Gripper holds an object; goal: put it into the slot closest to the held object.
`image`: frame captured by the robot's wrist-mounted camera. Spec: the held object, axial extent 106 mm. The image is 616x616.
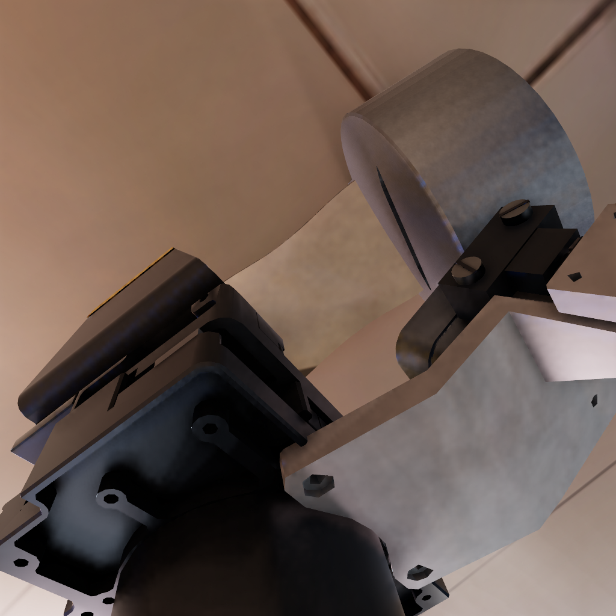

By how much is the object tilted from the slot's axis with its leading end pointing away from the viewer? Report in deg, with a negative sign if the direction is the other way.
-1.8
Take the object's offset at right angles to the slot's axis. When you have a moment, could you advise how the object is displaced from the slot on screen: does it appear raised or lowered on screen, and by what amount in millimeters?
Raised, 0.9 mm
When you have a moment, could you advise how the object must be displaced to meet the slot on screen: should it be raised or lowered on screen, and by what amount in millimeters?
Lowered, 0.9 mm
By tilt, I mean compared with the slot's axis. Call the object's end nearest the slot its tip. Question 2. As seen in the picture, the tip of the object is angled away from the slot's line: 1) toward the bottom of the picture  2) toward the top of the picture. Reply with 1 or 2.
2
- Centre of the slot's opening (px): [403, 231]
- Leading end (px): [391, 236]
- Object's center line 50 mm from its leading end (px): [290, 310]
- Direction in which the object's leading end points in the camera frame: [0.81, -0.59, -0.08]
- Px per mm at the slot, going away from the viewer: 0.6
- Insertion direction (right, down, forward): [0.85, -0.52, -0.04]
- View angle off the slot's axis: 76.4 degrees
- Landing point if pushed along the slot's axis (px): [401, 230]
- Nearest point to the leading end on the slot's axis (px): [393, 238]
